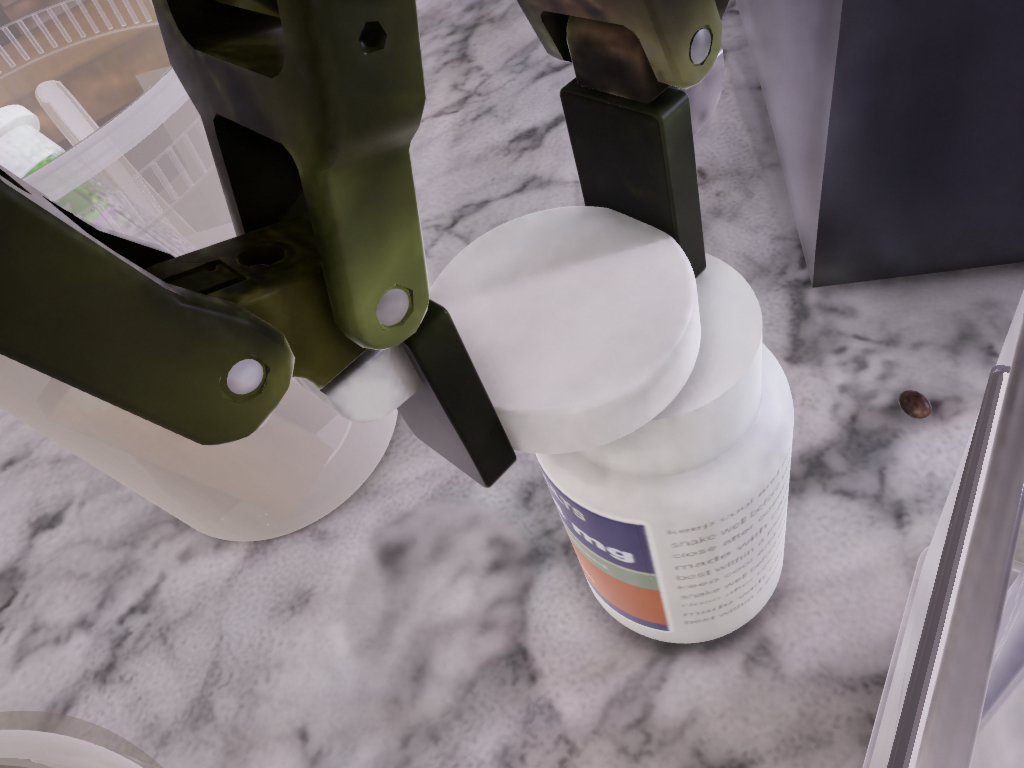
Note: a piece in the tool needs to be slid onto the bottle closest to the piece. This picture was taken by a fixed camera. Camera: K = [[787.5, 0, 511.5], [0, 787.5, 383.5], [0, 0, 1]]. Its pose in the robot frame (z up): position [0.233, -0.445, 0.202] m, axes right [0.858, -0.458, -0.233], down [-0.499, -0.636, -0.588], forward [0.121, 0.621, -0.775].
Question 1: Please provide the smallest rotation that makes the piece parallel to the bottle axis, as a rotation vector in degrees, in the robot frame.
[1, 0, 0]

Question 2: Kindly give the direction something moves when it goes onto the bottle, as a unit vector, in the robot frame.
[0.00, 0.00, -1.00]

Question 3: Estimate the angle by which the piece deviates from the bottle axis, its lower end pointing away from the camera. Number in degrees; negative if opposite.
-1

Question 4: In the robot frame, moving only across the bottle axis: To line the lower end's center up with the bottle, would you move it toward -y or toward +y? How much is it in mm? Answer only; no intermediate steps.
-y, 3.4 mm

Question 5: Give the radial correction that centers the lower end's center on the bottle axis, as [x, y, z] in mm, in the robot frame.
[13.8, -3.4, 0.0]

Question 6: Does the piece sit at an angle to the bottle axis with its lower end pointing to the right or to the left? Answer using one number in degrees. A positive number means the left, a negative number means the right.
-1

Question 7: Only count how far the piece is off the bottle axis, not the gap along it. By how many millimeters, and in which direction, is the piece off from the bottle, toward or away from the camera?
2.2 mm toward the camera

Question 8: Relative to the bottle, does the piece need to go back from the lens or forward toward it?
Back from the lens, 2.2 mm.

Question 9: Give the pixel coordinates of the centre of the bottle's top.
[642, 325]

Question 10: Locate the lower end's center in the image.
[564, 341]

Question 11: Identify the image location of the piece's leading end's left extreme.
[437, 371]

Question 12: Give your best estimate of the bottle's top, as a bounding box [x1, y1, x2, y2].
[530, 245, 761, 420]

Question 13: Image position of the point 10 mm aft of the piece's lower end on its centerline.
[552, 302]

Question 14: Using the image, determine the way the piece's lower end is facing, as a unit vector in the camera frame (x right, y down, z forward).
[0.24, 0.60, 0.77]

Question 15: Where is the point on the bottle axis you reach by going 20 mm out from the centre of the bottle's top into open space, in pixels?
[629, 243]

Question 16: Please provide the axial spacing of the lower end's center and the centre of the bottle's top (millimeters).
3.0 mm

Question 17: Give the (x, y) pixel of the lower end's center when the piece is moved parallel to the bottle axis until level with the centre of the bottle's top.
[567, 352]

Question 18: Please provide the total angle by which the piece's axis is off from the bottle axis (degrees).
1 degree
